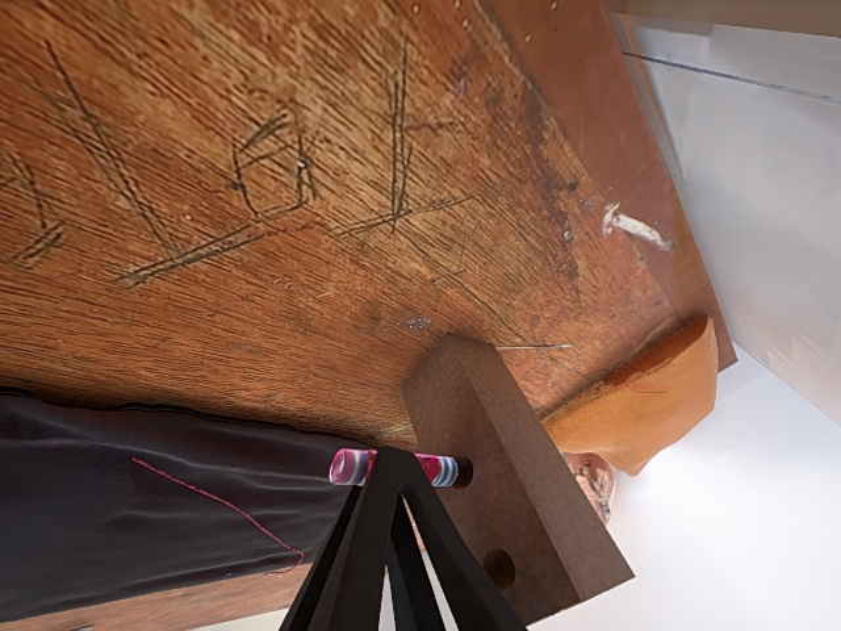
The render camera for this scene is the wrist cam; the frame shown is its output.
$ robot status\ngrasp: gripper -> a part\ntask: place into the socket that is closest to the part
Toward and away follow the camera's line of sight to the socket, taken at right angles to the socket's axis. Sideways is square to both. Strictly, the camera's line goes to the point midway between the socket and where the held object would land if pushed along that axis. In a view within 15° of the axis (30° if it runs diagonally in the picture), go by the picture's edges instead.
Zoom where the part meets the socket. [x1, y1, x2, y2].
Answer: [320, 370, 530, 580]
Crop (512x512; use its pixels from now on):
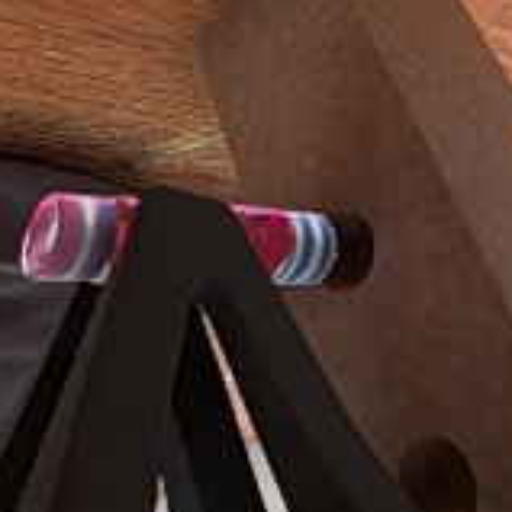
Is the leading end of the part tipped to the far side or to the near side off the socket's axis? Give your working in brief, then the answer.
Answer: If it were straight, the part would be seen about 48° from end-on
It's seen about 49° from end-on
Its rear end leans 49 - 48 = 1° to the far side, so its leading end points to the near side
So: Near side
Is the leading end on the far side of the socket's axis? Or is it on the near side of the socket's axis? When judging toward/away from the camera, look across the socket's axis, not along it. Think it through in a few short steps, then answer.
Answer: Leading end at (313, 248), socket at (343, 250)
Gap along the axis ≈ 3.3 mm
Pushed straight in, it lands at (327, 247)
Its miss has a component of 15.2 px to the far side
Scale that way ≈ 4.05 px/mm
Offset = 15.2 / 4.05 = 3.8 mm
So: Far side
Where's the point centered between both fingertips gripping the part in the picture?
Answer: (160, 220)
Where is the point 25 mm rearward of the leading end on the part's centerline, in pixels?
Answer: (190, 242)
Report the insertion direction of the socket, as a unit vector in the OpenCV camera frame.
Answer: [0.79, 0.23, 0.57]
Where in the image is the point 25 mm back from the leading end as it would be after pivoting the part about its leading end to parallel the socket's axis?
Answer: (192, 252)
